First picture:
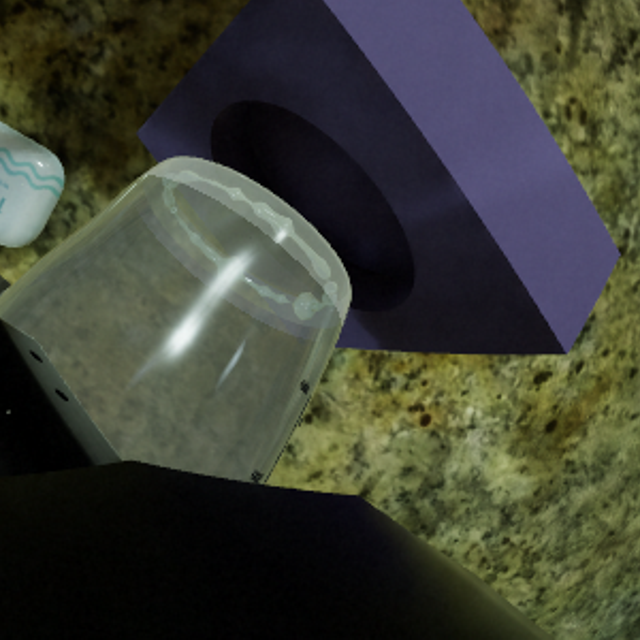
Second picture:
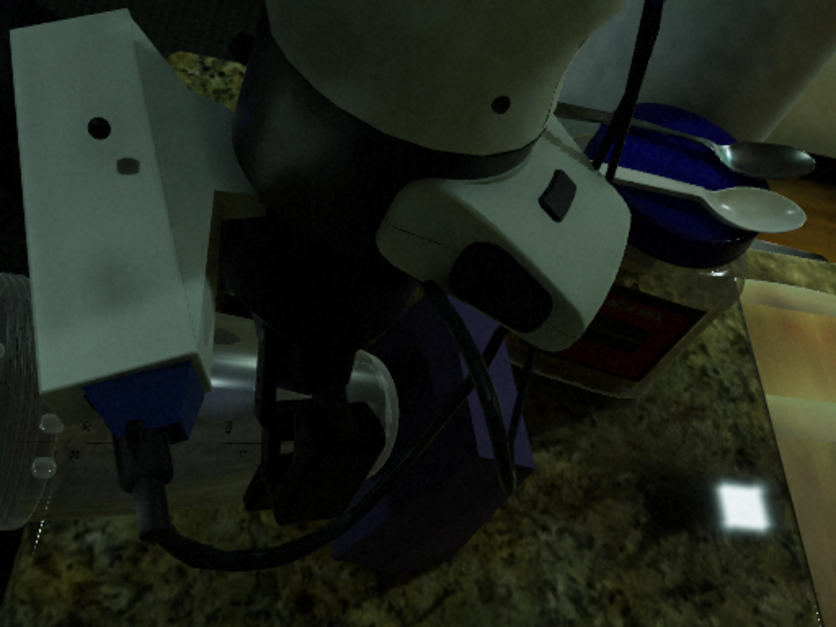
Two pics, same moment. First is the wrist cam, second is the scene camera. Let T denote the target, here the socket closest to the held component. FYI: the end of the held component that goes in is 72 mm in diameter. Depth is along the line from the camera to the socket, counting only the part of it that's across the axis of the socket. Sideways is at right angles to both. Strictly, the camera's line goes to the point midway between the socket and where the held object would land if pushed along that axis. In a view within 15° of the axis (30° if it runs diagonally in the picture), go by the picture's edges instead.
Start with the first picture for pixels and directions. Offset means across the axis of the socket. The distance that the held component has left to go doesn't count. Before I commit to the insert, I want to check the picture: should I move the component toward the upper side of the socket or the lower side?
Move it toward the lower side in the picture.

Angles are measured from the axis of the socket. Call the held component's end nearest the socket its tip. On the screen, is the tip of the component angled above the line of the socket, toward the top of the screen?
Yes

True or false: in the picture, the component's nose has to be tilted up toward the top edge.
False

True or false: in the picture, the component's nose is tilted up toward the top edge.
True

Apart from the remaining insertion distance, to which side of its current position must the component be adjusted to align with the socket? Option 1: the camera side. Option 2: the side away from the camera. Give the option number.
1

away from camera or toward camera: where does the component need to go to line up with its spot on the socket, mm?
toward camera, 12 mm
